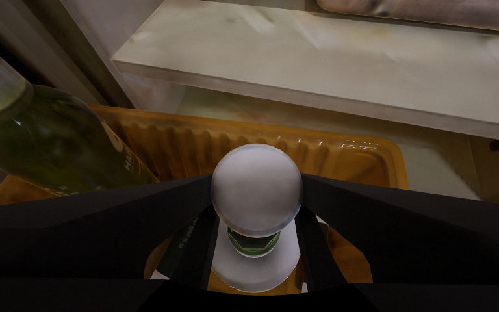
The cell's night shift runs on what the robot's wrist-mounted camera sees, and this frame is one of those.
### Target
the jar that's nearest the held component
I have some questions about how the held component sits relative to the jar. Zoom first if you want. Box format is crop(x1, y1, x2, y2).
crop(160, 120, 340, 300)
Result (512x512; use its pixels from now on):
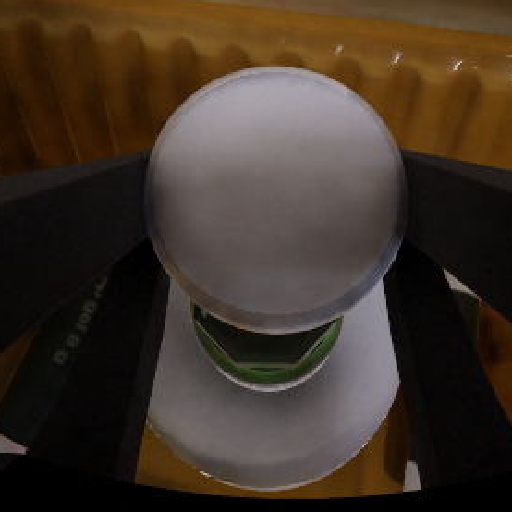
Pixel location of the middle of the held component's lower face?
(275, 203)
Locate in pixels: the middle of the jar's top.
(266, 288)
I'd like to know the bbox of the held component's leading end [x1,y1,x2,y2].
[153, 92, 398, 333]
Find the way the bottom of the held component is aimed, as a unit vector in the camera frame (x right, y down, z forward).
[0.03, 0.40, 0.92]
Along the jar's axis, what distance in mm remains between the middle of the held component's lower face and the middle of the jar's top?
Can't tell exactly when looking along the axis: roughly 25 to 38 mm. A side view would settle it.
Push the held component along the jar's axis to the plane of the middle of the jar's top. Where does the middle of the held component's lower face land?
(276, 274)
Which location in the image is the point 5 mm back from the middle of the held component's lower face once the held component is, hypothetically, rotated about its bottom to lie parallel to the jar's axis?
(274, 188)
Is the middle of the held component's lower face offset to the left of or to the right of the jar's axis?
Right
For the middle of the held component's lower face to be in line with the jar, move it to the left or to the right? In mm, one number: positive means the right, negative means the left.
-1.9
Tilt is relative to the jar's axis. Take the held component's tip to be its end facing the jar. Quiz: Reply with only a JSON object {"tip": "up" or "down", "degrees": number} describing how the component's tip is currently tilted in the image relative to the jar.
{"tip": "up", "degrees": 7}
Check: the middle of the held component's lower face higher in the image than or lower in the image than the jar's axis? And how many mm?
Higher, 2.3 mm
